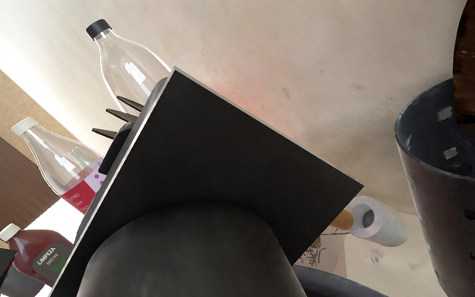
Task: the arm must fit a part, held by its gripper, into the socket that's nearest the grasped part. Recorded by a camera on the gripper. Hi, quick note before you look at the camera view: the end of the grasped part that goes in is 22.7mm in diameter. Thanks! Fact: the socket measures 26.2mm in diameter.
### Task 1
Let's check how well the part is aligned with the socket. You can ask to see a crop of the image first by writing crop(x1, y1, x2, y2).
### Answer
crop(310, 170, 410, 270)
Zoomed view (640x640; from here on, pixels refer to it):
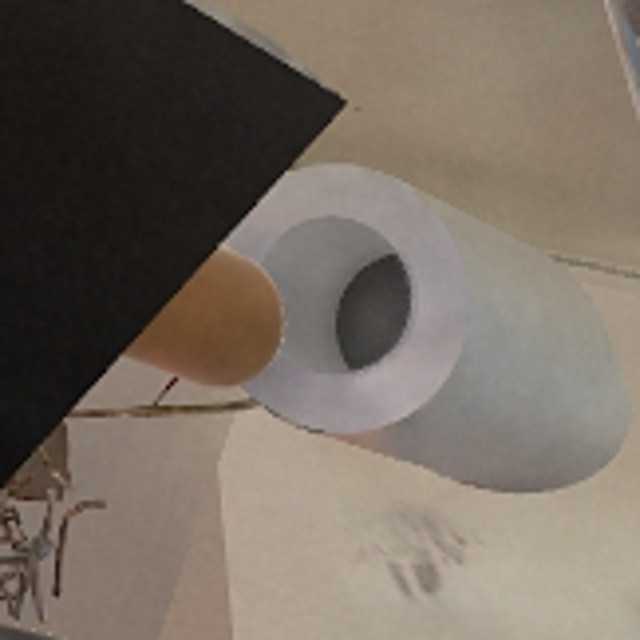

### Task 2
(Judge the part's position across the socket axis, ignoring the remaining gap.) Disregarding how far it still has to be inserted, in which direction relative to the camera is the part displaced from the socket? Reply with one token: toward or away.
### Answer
away

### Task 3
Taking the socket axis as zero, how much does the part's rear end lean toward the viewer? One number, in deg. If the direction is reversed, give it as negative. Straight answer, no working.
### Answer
-2
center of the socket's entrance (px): (329, 294)
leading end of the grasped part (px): (229, 324)
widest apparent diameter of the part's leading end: 128 px
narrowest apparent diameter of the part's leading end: 117 px
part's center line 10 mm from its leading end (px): (193, 308)
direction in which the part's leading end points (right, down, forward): [0.80, 0.40, 0.45]
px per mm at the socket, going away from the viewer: 6.1
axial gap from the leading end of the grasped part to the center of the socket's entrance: 15.3 mm
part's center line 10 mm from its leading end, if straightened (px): (194, 311)
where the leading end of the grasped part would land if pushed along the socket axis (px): (280, 343)
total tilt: 3°
